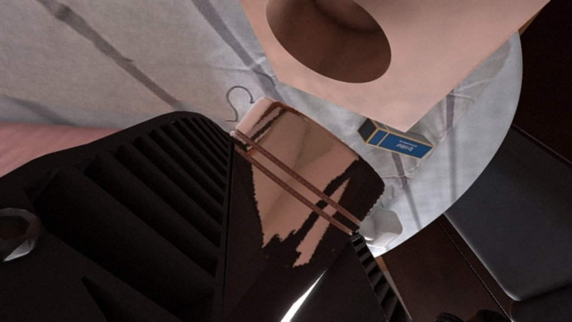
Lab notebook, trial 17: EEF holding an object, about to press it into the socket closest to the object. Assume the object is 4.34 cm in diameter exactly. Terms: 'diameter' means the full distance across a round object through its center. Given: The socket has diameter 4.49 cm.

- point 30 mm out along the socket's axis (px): (284, 121)
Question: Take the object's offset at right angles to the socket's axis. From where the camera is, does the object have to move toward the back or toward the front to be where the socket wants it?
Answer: back
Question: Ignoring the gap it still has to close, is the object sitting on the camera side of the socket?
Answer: Yes
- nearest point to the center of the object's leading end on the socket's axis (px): (279, 129)
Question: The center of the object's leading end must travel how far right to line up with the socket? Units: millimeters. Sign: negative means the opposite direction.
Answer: -12.9
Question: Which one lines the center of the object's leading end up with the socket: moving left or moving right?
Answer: left
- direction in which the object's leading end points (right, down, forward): [0.60, -0.80, 0.03]
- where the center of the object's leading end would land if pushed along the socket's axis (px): (370, 44)
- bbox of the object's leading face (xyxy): [260, 94, 387, 188]
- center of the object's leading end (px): (319, 144)
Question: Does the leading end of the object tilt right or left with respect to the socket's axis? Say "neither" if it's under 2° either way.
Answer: right
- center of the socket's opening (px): (324, 44)
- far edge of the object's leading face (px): (310, 149)
